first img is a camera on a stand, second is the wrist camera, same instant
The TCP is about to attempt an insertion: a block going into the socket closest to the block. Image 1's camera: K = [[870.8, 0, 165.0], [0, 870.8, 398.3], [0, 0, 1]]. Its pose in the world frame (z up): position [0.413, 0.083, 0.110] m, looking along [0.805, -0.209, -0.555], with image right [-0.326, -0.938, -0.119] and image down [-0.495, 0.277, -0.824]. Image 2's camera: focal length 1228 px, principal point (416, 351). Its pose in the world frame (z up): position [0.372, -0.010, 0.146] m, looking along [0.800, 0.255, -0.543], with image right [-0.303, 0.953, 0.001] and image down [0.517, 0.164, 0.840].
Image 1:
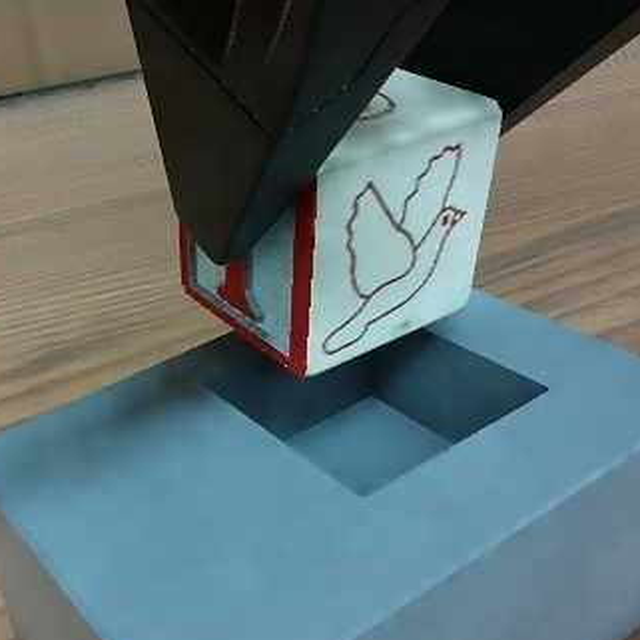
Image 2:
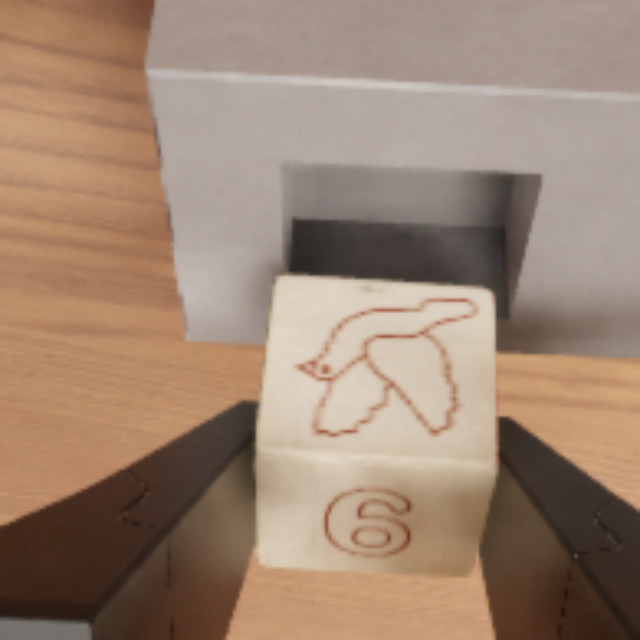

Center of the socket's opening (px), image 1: (368, 386)
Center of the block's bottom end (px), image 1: (319, 300)
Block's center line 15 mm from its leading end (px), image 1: (325, 206)
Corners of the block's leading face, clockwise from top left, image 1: (179, 291), (330, 235), (468, 310), (305, 384)
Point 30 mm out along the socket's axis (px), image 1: (370, 180)
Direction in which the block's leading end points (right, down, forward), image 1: [0.05, 0.80, 0.60]
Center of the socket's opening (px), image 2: (404, 247)
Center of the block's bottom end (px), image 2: (379, 343)
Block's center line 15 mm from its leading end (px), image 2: (374, 428)
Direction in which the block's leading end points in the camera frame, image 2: [0.02, -0.79, 0.61]
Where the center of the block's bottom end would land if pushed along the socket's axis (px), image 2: (379, 301)
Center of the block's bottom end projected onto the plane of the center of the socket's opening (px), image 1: (320, 343)

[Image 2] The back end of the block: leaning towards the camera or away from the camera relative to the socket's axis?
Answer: Towards

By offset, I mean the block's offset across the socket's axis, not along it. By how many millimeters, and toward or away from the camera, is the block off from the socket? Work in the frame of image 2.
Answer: 13.2 mm away from the camera.

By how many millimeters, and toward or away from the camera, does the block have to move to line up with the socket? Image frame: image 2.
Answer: 13.2 mm toward the camera.

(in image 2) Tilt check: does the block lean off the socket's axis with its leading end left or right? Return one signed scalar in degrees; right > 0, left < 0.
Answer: 1

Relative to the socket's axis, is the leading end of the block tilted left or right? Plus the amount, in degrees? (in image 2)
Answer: 1° right

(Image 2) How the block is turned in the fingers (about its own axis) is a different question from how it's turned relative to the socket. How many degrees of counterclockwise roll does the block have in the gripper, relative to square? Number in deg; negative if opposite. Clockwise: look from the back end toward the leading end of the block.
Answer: -1

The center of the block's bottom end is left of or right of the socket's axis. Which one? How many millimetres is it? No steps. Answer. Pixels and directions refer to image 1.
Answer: 6.8 mm left

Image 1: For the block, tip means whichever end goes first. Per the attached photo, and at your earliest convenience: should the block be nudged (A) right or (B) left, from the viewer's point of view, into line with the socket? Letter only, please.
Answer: A
